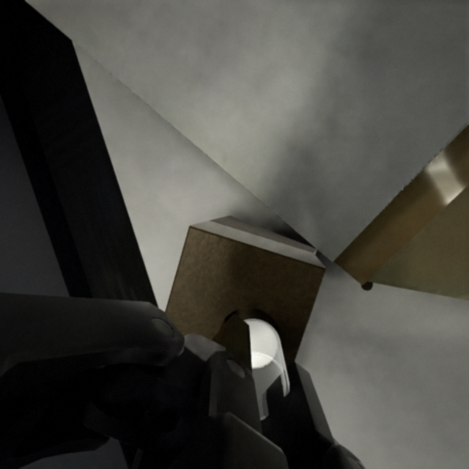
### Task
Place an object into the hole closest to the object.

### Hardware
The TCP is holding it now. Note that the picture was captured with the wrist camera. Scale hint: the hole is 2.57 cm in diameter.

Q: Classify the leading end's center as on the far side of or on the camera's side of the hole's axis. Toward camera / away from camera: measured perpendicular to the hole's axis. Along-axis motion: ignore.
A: far side
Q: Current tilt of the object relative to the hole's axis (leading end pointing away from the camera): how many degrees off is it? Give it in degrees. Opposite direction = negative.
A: 0.0
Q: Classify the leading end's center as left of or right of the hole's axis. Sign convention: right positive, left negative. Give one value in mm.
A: 2
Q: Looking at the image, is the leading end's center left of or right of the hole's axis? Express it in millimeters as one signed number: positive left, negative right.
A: -2
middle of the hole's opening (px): (249,338)
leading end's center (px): (253,344)
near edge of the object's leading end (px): (257,318)
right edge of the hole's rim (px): (280,343)
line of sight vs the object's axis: 24.0 degrees
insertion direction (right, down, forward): [0.11, -0.09, 0.99]
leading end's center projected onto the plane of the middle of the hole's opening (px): (253,342)
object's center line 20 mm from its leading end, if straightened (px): (249,368)
